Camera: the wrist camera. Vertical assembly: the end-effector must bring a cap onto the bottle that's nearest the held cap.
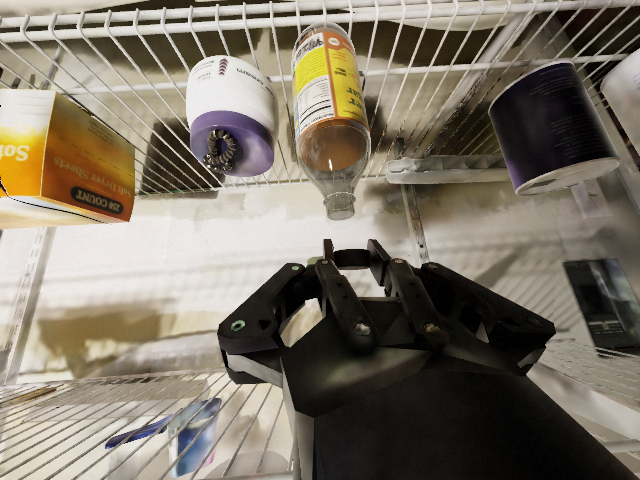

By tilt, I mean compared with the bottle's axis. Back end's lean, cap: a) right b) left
b
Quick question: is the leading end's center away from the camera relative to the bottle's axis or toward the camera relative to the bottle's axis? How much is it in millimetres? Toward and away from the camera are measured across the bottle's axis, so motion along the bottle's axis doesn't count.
Unclear from this view: probably between 12.0 mm toward and 1.0 mm toward. A closer look or another angle would help.
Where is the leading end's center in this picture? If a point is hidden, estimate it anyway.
(351, 252)
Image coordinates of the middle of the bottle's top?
(340, 216)
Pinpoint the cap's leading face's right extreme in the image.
(370, 251)
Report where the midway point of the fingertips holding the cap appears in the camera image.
(348, 249)
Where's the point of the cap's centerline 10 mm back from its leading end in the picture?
(351, 264)
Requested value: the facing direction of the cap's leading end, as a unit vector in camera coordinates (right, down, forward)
[-0.01, -0.97, 0.25]
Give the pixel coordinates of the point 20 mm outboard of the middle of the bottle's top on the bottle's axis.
(343, 238)
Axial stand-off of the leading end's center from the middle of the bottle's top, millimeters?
33.3 mm
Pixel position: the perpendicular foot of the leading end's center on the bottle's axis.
(344, 253)
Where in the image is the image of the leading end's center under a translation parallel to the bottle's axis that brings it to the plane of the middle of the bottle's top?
(346, 213)
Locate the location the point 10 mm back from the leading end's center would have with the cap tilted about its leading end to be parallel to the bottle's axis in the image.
(352, 264)
